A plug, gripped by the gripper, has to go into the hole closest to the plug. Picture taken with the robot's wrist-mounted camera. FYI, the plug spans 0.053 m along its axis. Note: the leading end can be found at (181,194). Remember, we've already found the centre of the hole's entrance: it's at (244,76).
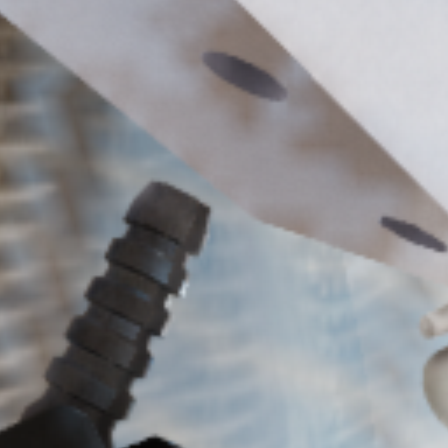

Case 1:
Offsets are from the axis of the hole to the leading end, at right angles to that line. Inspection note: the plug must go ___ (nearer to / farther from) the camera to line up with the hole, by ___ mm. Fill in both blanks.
Nearer to, 2.1 mm

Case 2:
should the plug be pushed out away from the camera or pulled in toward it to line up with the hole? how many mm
pulled in toward the camera, 2.1 mm
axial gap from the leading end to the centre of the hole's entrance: 14.2 mm
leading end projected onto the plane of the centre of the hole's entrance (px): (241,81)
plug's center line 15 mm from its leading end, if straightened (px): (114,318)
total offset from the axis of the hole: 2.1 mm
